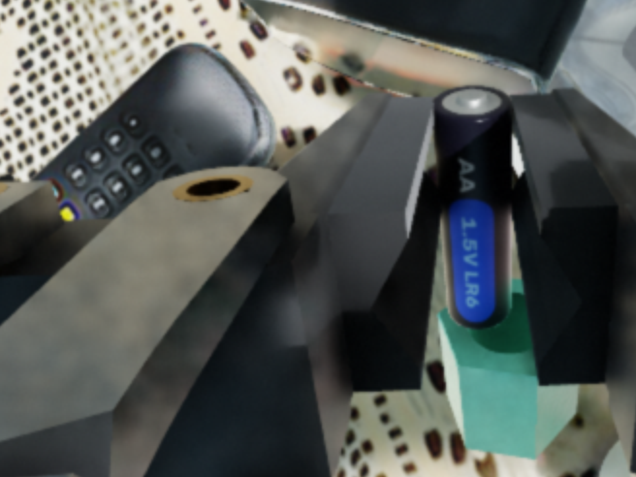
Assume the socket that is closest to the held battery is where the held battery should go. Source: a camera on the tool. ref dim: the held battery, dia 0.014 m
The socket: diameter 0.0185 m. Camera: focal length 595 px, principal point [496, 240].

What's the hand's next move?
Move the held battery 6.5 mm right and 1.7 mm closer to the camera. Then slide it straight in.

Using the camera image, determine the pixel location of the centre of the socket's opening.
[509, 321]

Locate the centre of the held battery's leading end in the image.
[479, 308]

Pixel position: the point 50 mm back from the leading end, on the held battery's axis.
[471, 94]

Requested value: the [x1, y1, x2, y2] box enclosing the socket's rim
[467, 292, 551, 353]

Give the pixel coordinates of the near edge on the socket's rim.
[511, 353]

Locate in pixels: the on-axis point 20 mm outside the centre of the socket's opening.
[508, 252]

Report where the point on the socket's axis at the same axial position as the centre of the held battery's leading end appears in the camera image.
[509, 312]

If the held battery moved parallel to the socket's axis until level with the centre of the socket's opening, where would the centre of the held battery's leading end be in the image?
[480, 316]

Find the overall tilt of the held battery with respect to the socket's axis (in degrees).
1°
